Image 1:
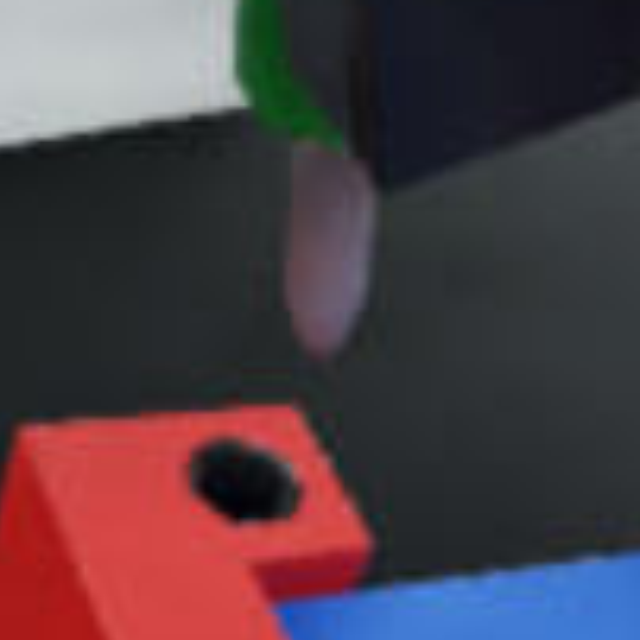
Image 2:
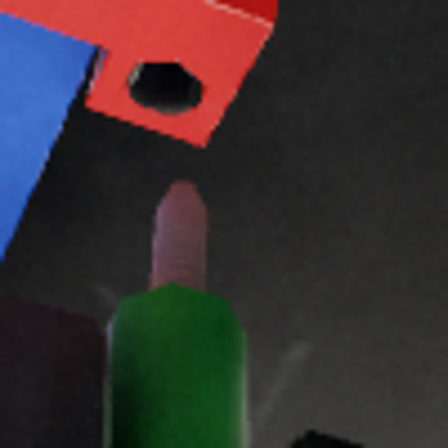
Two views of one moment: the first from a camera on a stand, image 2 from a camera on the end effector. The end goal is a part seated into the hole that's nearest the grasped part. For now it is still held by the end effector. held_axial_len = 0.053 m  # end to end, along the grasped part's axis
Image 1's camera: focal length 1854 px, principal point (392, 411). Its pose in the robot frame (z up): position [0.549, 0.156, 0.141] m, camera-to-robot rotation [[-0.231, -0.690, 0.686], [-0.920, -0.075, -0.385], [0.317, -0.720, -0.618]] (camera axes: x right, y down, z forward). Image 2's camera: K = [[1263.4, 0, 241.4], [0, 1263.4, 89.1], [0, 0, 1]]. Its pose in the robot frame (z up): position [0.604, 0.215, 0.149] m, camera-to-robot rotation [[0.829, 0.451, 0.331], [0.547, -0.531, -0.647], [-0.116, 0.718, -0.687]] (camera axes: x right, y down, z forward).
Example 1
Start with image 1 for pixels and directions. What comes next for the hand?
Swing the part's tail end 12.2 degrees to the right and 7.1 degrees further from the camera, pivoting on its leading end. Move the part 1.6 mm to the left and 8.9 mm nearer to the camera. Then push it straight in.
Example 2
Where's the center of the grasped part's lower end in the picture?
(320, 343)
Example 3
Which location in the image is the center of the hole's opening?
(245, 480)
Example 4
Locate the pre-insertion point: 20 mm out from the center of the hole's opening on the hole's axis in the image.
(320, 285)
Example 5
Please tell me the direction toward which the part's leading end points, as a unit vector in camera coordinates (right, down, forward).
[-0.09, 0.70, 0.71]
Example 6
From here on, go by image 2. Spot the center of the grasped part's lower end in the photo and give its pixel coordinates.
(183, 189)
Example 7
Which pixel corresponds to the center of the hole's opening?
(164, 89)
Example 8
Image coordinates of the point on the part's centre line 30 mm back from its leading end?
(173, 372)
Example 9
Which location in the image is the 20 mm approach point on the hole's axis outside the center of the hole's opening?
(135, 218)
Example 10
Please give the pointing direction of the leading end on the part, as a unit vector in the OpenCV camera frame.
[0.00, -0.56, 0.83]
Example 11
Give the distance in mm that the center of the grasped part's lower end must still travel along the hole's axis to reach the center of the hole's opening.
8.4 mm
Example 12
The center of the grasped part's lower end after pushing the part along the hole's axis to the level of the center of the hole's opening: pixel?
(193, 137)
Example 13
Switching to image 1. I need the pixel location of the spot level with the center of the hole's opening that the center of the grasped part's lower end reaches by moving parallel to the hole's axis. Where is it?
(290, 419)
